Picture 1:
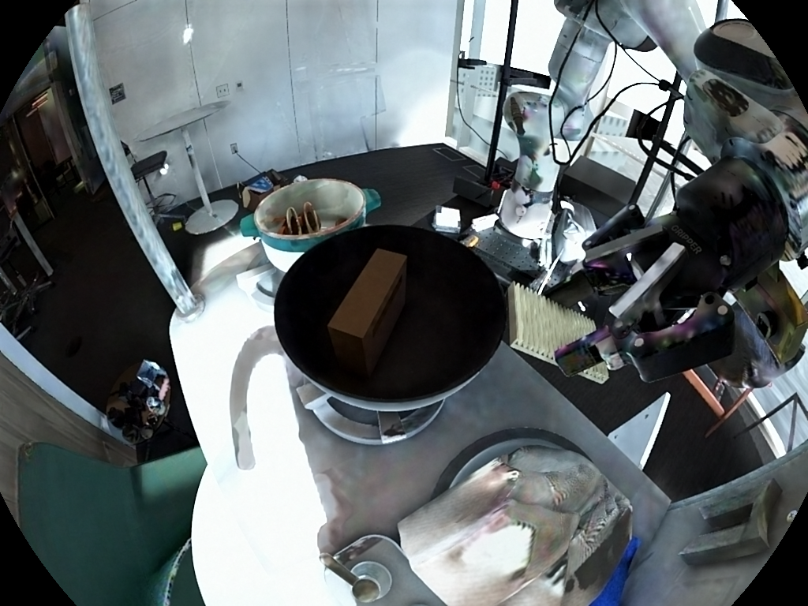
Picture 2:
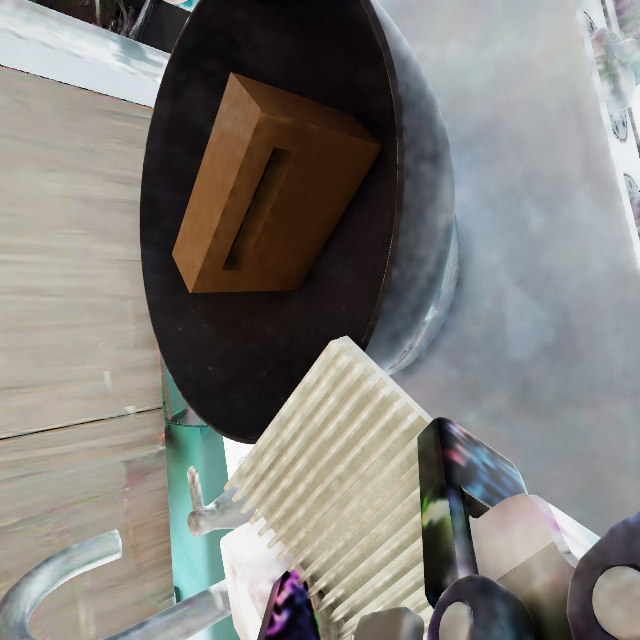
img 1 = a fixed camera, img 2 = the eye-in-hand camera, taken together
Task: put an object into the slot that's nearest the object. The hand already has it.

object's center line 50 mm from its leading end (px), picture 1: [570, 336]
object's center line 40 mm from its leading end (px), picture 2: [392, 548]

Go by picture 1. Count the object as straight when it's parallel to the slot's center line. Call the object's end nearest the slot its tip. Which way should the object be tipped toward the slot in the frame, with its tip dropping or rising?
dropping

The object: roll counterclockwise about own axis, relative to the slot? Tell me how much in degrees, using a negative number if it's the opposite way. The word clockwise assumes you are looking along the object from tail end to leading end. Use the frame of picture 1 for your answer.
-10

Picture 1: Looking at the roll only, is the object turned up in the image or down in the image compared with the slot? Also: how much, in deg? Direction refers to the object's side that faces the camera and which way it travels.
up, 10 deg
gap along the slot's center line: 86 mm
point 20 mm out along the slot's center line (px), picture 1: [413, 311]
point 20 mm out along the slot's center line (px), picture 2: [277, 249]
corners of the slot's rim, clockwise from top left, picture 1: [402, 273], [401, 282], [373, 338], [372, 330]
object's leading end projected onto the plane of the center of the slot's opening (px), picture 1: [387, 274]
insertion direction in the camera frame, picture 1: [-0.94, -0.28, 0.20]
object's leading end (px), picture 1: [512, 310]
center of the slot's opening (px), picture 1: [388, 304]
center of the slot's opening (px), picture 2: [255, 216]
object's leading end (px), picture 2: [279, 418]

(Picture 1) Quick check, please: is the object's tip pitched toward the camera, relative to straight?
Yes

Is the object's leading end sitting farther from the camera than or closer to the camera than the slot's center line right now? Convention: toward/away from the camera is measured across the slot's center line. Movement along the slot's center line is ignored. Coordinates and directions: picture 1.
closer

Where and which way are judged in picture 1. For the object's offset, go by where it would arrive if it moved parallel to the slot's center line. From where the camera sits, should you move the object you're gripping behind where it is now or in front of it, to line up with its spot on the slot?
Behind
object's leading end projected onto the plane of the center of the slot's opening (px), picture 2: [175, 210]
